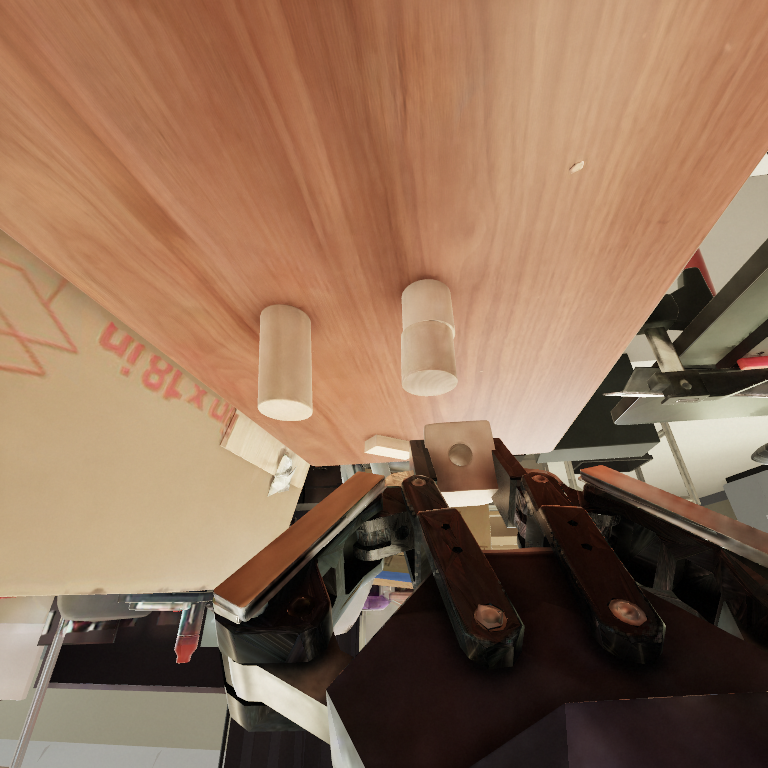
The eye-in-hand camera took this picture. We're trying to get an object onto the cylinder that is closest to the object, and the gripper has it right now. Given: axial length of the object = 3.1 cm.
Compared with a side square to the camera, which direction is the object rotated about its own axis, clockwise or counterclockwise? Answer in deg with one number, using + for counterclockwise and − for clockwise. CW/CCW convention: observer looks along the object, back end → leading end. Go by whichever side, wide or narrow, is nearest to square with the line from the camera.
-5.7

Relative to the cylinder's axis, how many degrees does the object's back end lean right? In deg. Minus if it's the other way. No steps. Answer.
1.1

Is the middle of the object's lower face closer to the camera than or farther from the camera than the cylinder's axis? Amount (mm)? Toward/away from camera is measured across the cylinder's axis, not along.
Closer, 0.8 mm

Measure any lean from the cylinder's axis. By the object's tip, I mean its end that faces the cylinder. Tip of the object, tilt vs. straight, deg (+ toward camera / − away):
-2.2°

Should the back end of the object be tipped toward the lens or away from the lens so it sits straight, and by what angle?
Away from the lens, 2.2°

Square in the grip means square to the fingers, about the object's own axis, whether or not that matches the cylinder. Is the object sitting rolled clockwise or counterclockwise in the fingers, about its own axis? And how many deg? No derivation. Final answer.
Counterclockwise, 5.4 degrees

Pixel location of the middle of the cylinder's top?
(429, 384)

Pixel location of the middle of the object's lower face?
(454, 433)

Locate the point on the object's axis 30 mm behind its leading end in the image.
(462, 498)

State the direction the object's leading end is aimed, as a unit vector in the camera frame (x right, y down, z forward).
[-0.02, -0.86, 0.51]

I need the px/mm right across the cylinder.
2.0

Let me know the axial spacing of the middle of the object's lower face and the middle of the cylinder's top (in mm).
28.1 mm

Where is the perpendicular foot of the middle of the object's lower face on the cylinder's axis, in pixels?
(433, 435)
